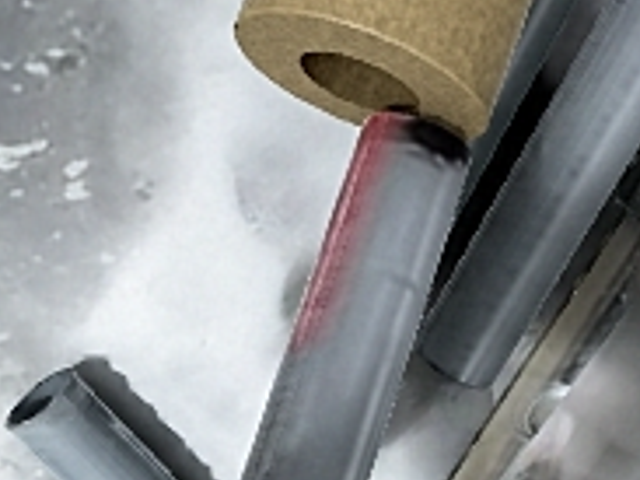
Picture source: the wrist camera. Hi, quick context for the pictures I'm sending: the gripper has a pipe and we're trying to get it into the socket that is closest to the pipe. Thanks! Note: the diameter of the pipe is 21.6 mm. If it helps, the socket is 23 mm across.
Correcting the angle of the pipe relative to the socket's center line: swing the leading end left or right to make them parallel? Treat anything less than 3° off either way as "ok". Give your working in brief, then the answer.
Leading end at (417, 142)
50 mm back along its center line: (334, 391)
If it were straight, that would be at (326, 391)
The difference has a component of 6.3 px right
At about 5.49 px/mm, that's 6.3 / 5.49 = 1.1 mm
Its rear end leans asin(1.1 / 50) = 1° that way, so its leading end points left
=> ok
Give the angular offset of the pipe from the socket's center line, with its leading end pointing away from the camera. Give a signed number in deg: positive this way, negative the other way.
6
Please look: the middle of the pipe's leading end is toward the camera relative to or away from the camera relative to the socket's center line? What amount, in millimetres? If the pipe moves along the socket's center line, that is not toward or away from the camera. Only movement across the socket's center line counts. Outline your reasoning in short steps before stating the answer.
Leading end at (417, 142), socket at (359, 84)
Gap along the axis ≈ 3.4 mm
Pushed straight in, it lands at (423, 126)
Its miss has a component of 16.1 px away from the camera
Scale that way ≈ 1.79 px/mm
Offset = 16.1 / 1.79 = 9.0 mm
=> away, 9.0 mm
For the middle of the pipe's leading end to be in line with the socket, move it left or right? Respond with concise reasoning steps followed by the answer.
Leading end at (417, 142), socket at (359, 84)
Gap along the axis ≈ 3.4 mm
Pushed straight in, it lands at (423, 126)
Its miss has a component of 74.2 px right
Scale that way ≈ 5.44 px/mm
Offset = 74.2 / 5.44 = 13.6 mm
=> left
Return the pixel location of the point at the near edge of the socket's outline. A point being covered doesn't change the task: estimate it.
(365, 61)
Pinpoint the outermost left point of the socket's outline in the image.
(299, 60)
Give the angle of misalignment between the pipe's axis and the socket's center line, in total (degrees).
6°
